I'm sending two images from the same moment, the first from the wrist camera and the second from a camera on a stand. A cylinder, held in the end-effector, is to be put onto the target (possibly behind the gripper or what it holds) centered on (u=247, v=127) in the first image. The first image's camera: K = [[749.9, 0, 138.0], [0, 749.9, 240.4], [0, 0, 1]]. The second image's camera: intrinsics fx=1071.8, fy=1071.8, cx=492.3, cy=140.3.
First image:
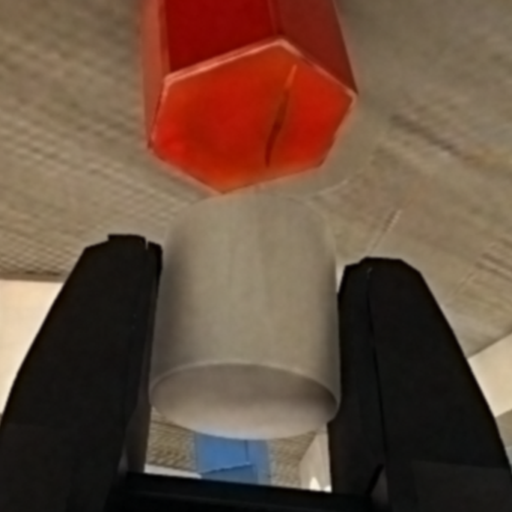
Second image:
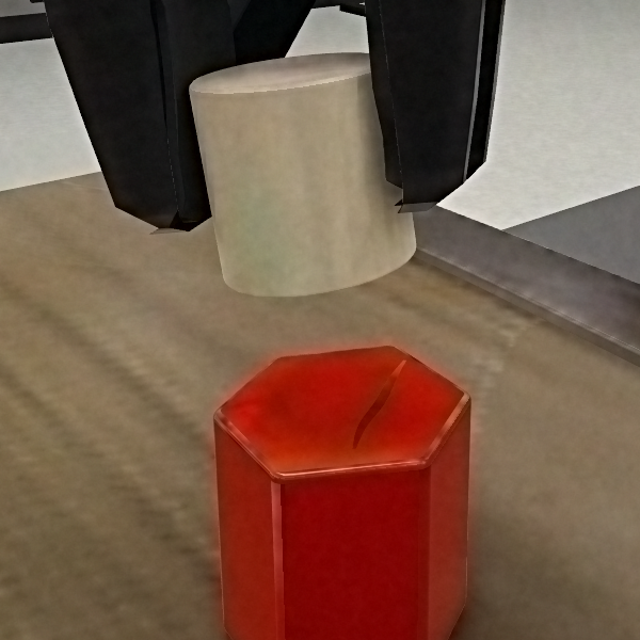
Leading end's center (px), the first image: [248, 243]
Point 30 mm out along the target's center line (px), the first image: [267, 261]
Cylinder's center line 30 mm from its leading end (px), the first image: [241, 405]
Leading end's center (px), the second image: [321, 261]
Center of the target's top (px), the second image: [343, 401]
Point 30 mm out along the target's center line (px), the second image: [340, 227]
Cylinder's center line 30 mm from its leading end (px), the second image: [290, 68]
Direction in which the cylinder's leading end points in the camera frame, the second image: [0.11, 0.97, 0.23]
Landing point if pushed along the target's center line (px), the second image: [324, 406]
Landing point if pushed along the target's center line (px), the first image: [233, 134]

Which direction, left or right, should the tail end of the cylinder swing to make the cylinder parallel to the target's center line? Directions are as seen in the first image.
Right

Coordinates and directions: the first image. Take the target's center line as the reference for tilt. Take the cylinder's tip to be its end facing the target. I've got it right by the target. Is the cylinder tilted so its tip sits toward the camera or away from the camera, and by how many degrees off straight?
Tip away from the camera, 3°

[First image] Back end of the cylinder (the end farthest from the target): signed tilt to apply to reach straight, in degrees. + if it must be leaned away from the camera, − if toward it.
3°

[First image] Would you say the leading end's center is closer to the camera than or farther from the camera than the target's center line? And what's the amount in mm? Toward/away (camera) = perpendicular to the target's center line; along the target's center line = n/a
Farther, 1.5 mm

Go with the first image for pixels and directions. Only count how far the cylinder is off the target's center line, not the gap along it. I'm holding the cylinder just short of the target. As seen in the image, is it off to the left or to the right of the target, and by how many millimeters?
To the left, 2.9 mm

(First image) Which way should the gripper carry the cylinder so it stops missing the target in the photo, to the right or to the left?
It should carry it to the right.

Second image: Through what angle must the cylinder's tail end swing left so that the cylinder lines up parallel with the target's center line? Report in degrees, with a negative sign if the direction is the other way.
-8

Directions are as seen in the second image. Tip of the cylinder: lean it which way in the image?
Left
